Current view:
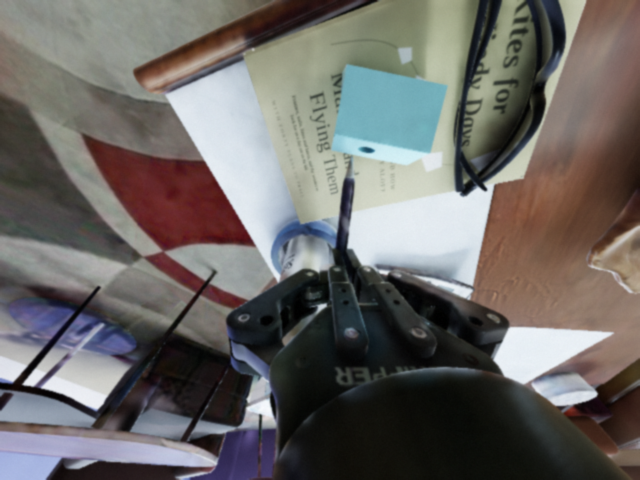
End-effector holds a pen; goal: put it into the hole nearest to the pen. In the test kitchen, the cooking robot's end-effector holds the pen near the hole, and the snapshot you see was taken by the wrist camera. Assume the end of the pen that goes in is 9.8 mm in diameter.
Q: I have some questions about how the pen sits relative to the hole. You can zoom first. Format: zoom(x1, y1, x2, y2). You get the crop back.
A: zoom(300, 110, 400, 210)
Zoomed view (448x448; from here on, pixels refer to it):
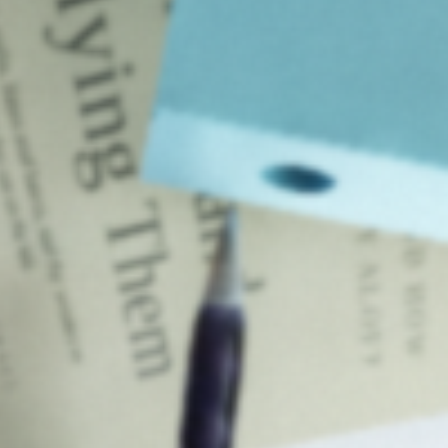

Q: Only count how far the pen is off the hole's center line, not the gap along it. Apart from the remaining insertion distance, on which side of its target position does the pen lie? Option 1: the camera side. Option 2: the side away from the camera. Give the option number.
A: 2

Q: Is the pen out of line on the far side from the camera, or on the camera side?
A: On the far side from the camera, 8.4 mm.
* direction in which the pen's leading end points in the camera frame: [0.06, -0.93, -0.37]

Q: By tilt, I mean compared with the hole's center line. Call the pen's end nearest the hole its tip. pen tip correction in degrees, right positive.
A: 5

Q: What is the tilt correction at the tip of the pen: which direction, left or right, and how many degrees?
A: Right, 5°
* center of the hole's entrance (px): [297, 179]
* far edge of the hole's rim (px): [293, 191]
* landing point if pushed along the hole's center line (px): [236, 188]
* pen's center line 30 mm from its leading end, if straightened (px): [195, 392]
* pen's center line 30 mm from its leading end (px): [212, 392]
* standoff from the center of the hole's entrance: 3.0 mm

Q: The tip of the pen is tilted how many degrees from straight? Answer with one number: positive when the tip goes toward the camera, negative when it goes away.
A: +14°

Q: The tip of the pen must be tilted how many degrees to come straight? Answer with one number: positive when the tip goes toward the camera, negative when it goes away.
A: -14°
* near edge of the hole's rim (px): [301, 166]
